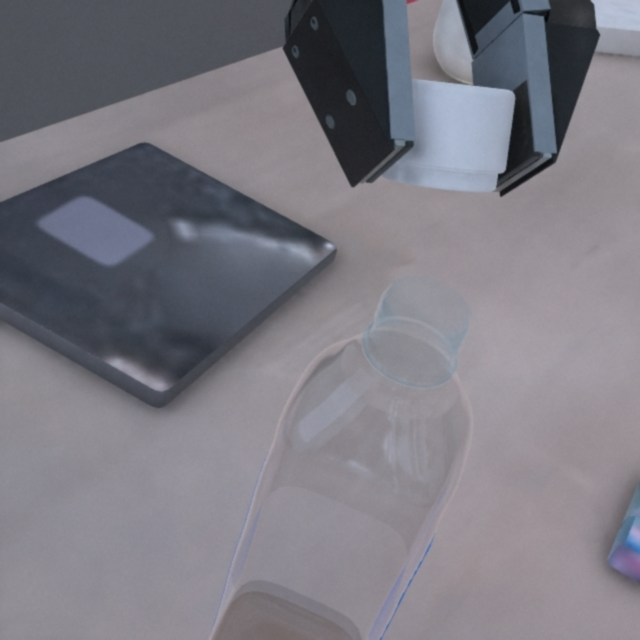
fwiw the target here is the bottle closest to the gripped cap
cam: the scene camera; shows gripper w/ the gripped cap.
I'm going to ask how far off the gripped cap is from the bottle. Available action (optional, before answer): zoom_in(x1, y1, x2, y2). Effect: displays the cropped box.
zoom_in(270, 60, 640, 430)
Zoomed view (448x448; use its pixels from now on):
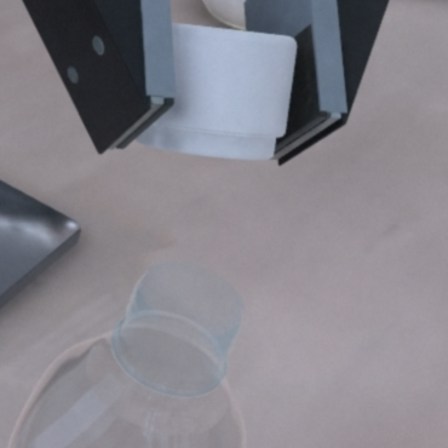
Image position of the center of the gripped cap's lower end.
[203, 148]
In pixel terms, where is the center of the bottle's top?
[189, 302]
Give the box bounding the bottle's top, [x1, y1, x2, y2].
[134, 265, 244, 342]
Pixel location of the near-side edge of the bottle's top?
[177, 336]
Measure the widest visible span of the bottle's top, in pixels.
115 px
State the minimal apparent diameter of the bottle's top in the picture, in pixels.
68 px
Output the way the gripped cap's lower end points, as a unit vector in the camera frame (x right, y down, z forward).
[-0.11, 0.96, 0.25]
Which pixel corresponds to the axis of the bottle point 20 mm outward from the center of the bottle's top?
[217, 236]
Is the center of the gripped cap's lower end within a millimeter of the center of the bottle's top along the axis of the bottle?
No
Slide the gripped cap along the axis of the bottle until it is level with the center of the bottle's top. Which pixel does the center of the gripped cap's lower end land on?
[146, 296]
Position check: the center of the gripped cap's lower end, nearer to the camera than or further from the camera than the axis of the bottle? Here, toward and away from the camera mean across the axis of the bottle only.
Nearer
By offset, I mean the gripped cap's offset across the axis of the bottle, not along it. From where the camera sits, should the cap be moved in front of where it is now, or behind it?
behind
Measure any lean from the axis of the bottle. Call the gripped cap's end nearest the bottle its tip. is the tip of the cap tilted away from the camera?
no
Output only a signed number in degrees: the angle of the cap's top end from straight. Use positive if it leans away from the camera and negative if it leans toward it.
23
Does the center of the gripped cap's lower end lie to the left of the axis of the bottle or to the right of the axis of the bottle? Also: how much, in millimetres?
Left, 10 mm
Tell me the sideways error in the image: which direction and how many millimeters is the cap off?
Left, 10 mm
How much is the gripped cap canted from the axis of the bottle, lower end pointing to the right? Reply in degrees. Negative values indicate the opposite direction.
13
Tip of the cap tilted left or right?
Right
